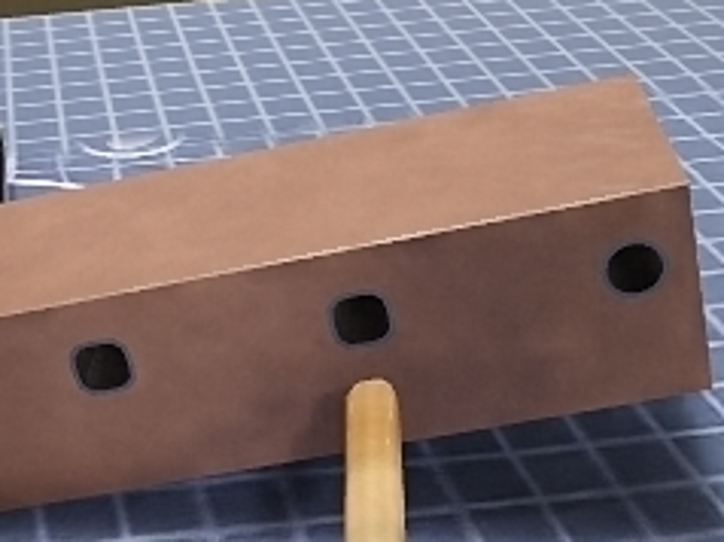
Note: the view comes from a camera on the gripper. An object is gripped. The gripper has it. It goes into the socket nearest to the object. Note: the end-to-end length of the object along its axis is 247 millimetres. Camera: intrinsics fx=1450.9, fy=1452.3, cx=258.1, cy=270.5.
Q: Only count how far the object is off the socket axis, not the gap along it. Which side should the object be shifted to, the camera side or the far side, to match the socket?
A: The camera side, 3.0 mm.

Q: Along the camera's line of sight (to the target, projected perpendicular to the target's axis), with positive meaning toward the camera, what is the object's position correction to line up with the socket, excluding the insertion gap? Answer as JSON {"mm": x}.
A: {"mm": 3.0}

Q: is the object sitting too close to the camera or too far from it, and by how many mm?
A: too far from the camera, 3.0 mm

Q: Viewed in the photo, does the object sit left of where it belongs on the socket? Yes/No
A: No
